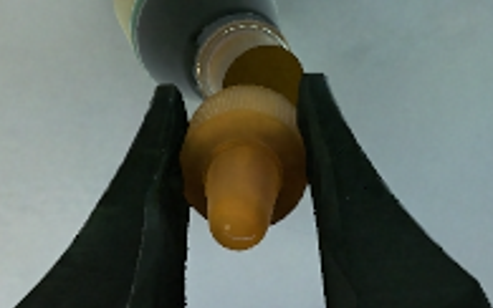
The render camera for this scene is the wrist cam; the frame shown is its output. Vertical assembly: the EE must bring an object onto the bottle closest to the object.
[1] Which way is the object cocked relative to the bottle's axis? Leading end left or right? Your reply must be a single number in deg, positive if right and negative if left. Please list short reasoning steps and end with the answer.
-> Leading end at (246, 142)
30 mm back along its center line: (241, 194)
If it were straight, that would be at (287, 197)
The difference has a component of 44.5 px left
At about 4.57 px/mm, that's 44.5 / 4.57 = 9.7 mm
Its rear end leans asin(9.7 / 30) = 19° that way, so its leading end points right
Answer: 19
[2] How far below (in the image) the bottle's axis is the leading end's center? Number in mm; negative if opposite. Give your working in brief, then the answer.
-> Leading end at (246, 142), bottle at (264, 87)
Gap along the axis ≈ 20.1 mm
Pushed straight on, it lands at (226, 114)
Its miss has a component of 22.7 px toward the bottom of the picture
Scale that way ≈ 3.31 px/mm
Offset = 22.7 / 3.31 = 6.9 mm
Answer: 6.9
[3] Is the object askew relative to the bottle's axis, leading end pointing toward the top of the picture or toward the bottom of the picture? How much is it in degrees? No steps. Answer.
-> 3° down
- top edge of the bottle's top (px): (264, 44)
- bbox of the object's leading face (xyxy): [186, 84, 307, 197]
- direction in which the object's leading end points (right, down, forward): [0.00, -0.26, 0.97]
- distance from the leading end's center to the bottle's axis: 13.3 mm
